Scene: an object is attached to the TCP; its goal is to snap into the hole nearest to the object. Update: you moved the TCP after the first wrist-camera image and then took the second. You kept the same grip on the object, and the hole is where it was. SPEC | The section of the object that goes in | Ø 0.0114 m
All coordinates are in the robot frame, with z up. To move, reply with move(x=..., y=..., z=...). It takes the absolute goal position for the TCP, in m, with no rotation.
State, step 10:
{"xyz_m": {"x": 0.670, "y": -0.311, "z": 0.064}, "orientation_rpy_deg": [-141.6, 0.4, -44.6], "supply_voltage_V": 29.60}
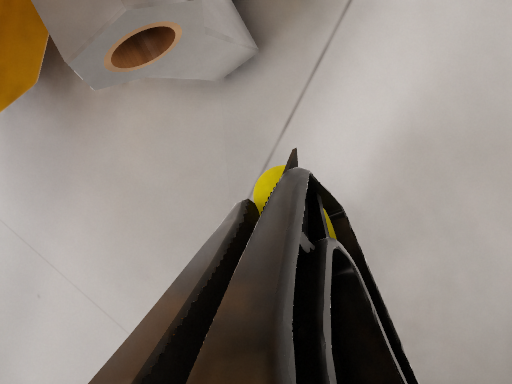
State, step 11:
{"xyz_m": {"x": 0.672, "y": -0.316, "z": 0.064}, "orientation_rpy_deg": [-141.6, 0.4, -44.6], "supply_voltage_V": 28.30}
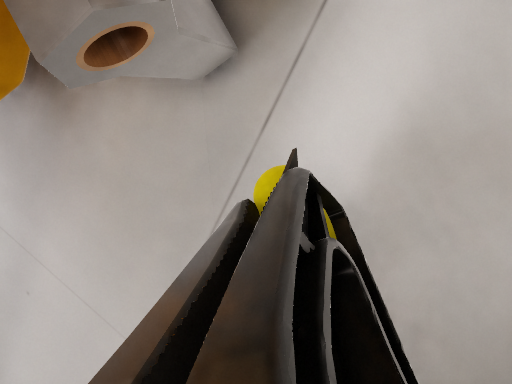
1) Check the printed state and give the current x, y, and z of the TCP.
{"x": 0.672, "y": -0.316, "z": 0.064}
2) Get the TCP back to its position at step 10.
move(x=0.670, y=-0.311, z=0.064)
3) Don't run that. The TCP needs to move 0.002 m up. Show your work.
Now at {"x": 0.672, "y": -0.316, "z": 0.064}
Move by {"x": 0.000, "y": 0.000, "z": 0.002}
x: 0.672 + 0.000 = 0.672
y: -0.316 + 0.000 = -0.316
z: 0.064 + 0.002 = 0.066
=> move(x=0.672, y=-0.316, z=0.066)
